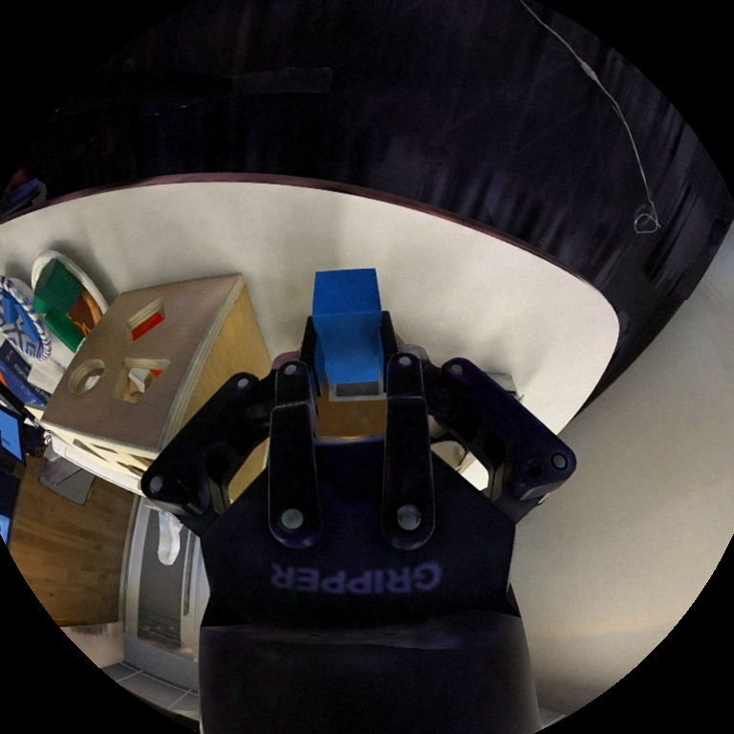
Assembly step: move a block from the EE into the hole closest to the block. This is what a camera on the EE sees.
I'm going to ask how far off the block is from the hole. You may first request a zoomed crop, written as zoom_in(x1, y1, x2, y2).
zoom_in(230, 270, 430, 470)
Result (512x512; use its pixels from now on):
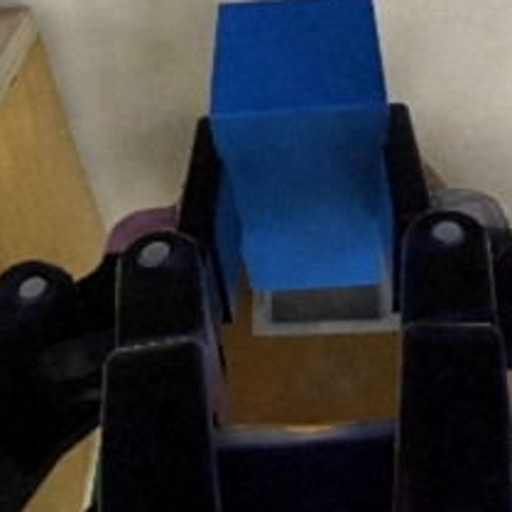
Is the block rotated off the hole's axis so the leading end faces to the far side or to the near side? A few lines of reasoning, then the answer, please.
If it were straight, the block would be seen about 29° from end-on
It's seen about 33° from end-on
Its back end leans 33 - 29 = 4° to the far side, so its leading end points to the near side
Answer: near side
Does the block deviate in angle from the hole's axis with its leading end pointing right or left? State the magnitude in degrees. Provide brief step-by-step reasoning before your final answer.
Leading end at [312, 234]
50 mm back along its center line: [299, 87]
If it were straight, that would be at [304, 101]
The difference has a component of 4.0 px left
At about 5.47 px/mm, that's 4.0 / 5.47 = 0.7 mm
Its back end leans asin(0.7 / 50) = 1° that way, so its leading end points right
Answer: right, 1 degree
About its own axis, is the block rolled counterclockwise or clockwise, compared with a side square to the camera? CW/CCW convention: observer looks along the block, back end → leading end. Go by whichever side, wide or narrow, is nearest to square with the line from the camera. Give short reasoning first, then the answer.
Across its leading end, its midline runs from [252, 238] to [373, 230]
Square to the camera, that would run from [252, 240] to [373, 228]
So it's rolled about 2° clockwise
Answer: clockwise
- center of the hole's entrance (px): [323, 266]
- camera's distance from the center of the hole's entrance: 18.8 cm
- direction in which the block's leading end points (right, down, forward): [0.01, 0.53, 0.85]
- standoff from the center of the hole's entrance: 18.4 mm
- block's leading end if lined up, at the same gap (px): [322, 232]
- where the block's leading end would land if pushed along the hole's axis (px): [315, 268]
